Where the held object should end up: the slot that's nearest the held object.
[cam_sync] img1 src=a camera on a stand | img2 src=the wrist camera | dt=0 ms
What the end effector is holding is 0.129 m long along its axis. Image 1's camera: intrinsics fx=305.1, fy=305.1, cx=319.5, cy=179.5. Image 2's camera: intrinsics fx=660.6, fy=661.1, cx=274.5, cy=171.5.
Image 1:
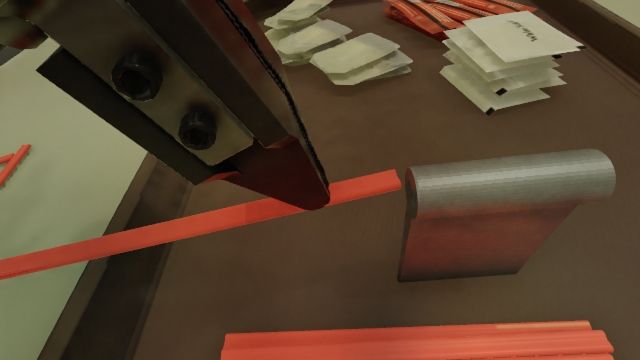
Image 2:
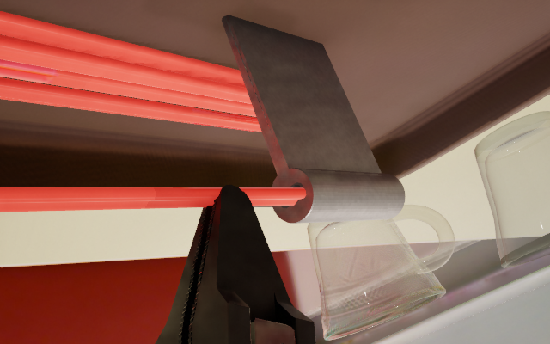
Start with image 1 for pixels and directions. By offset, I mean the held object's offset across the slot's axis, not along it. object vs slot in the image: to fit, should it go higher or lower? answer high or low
low
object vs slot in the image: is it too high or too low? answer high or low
high
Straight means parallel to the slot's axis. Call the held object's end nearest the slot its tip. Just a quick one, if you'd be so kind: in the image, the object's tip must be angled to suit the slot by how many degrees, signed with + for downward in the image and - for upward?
+7.3°
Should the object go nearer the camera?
Yes
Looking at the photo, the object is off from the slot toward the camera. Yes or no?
No
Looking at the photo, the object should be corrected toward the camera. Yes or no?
Yes
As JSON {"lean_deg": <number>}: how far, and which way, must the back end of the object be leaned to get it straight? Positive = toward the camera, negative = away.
{"lean_deg": -2.4}
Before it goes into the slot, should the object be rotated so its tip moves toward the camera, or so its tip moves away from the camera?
It should be rotated so its tip moves toward the camera.
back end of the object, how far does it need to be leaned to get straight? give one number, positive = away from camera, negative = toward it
+2.4°
